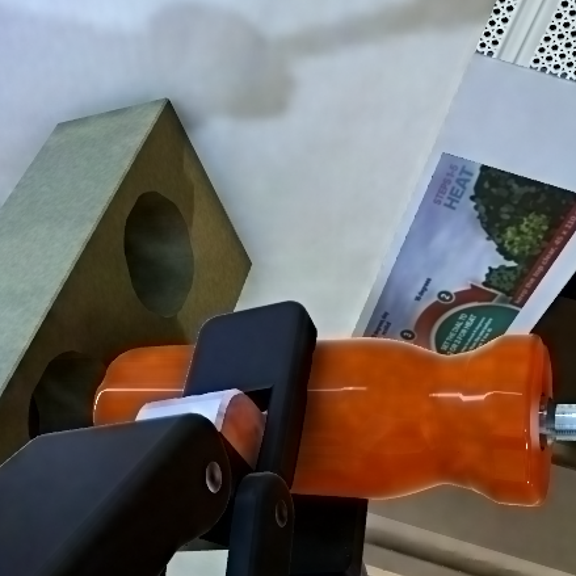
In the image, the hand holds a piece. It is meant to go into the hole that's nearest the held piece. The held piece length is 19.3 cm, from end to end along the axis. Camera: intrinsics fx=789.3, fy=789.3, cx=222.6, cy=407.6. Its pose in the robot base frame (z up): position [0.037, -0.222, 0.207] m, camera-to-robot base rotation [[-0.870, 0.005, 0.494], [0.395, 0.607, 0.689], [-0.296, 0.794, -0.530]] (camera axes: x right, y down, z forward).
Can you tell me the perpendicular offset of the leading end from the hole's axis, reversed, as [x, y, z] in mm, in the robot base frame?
[0.0, -5.5, 6.2]
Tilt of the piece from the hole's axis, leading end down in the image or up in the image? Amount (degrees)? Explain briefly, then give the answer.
Leading end at [125, 415]
50 mm back along its center line: [339, 418]
If it were straight, that would be at [340, 414]
The difference has a component of 3.6 px down in the image
At about 5.32 px/mm, that's 3.6 / 5.32 = 0.7 mm
Its rear end leans asin(0.7 / 50) = 1° that way, so its leading end points up in the image
Answer: 1° up
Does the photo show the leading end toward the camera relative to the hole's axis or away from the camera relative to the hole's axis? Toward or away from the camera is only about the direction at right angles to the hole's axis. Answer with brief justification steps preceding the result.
Leading end at [125, 415], hole at [79, 422]
Gap along the axis ≈ 6.2 mm
Pushed straight in, it lands at [102, 415]
Its miss has a component of 23.7 px away from the camera
Scale that way ≈ 2.92 px/mm
Offset = 23.7 / 2.92 = 8.1 mm
Answer: Away
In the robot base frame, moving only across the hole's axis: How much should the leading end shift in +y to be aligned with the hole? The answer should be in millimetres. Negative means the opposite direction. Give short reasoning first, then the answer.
Move down in the image ≈ 1.7 mm, along [0.00, 0.60, 0.80]
Move away from the camera ≈ -8.1 mm, along [0.00, 0.80, -0.60]
y: 1.7 × 0.6 + -8.1 × 0.8 = -5.5 mm
Answer: -5.5
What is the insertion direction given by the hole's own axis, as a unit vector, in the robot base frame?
[1.00, 0.00, 0.00]
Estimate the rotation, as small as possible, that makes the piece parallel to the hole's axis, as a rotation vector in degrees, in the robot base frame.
[0, -1, 0]
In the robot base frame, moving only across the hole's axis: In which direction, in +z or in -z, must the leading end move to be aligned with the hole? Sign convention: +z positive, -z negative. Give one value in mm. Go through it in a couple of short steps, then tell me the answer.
Move down in the image ≈ 1.7 mm, along [0.00, 0.60, 0.80]
Move away from the camera ≈ -8.1 mm, along [0.00, 0.80, -0.60]
z: 1.7 × 0.8 + -8.1 × -0.6 = 6.2 mm
Answer: 6.2
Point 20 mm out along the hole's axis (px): [156, 423]
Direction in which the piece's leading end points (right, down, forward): [-0.87, -0.01, 0.50]
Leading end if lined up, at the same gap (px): [101, 423]
